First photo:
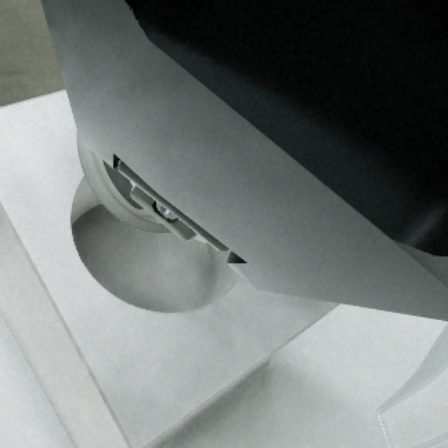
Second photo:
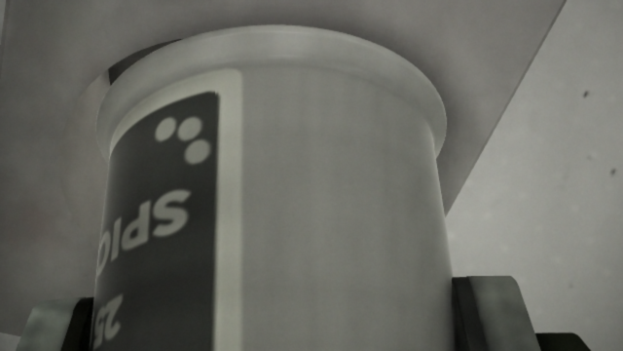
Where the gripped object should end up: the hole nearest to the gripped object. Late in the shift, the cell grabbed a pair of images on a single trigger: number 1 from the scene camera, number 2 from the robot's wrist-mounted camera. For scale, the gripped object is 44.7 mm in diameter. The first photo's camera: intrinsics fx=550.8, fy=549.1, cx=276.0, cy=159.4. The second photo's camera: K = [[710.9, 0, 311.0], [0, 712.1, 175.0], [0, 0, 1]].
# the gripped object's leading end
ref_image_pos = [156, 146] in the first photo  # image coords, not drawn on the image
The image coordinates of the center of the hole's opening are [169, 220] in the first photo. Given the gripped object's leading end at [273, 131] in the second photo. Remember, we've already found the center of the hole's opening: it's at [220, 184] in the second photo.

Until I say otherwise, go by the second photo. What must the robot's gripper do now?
Swing the gripped object's tail end 3° to the left and 26° nearer to the camera, pivoting on its leading end. Move the gripped object 7 mm to the left and 15 mm further from the camera. Then push it straight in.
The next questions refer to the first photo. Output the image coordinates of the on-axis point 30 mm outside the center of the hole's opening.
[205, 164]
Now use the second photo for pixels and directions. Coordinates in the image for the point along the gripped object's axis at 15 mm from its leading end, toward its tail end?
[275, 234]
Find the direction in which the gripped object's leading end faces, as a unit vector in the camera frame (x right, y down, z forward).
[-0.04, -0.86, 0.51]
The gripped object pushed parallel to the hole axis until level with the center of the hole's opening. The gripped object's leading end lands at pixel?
[273, 98]
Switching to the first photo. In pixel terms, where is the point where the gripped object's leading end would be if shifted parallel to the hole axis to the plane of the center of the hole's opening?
[148, 163]
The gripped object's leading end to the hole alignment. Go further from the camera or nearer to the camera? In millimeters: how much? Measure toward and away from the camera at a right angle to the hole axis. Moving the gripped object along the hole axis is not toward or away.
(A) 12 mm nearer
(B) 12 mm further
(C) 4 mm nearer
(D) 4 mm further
A
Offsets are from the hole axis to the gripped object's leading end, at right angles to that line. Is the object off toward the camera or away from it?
away
